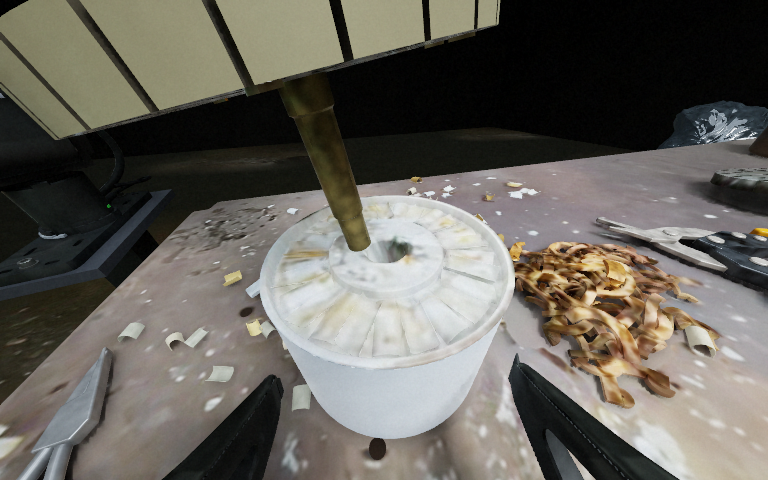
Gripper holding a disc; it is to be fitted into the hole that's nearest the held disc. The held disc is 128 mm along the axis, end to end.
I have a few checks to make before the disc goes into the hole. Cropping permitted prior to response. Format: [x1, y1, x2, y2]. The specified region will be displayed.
[280, 150, 420, 290]
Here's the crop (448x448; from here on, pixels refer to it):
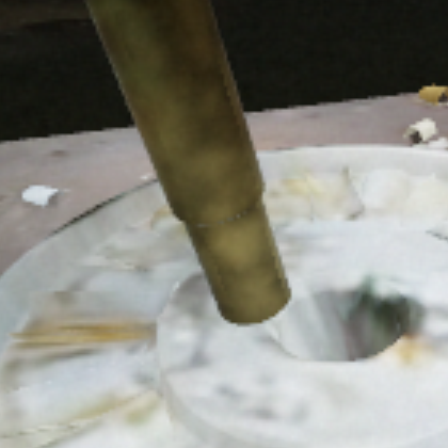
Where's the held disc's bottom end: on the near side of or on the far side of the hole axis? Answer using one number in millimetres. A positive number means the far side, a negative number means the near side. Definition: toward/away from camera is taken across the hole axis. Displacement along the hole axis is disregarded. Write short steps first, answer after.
Bottom at (255, 301), hole at (337, 313)
Gap along the axis ≈ 3.2 mm
Pushed straight in, it lands at (257, 315)
Its miss has a component of 4.7 px to the far side
Scale that way ≈ 3.46 px/mm
Offset = 4.7 / 3.46 = 1.4 mm
Final answer: 1.4
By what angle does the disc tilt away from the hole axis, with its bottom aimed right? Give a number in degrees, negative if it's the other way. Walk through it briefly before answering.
Bottom at (255, 301)
30 mm back along its center line: (202, 151)
If it were straight, that would be at (235, 144)
The difference has a component of 33.1 px left
At about 6.64 px/mm, that's 33.1 / 6.64 = 5.0 mm
Its rear end leans asin(5.0 / 30) = 10° that way, so its bottom points right
Final answer: 10
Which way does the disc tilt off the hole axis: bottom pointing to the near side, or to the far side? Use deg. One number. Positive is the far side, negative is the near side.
1
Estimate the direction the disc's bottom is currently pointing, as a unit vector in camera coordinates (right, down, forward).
[0.20, 0.76, 0.61]
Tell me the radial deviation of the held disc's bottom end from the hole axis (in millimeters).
14.3 mm
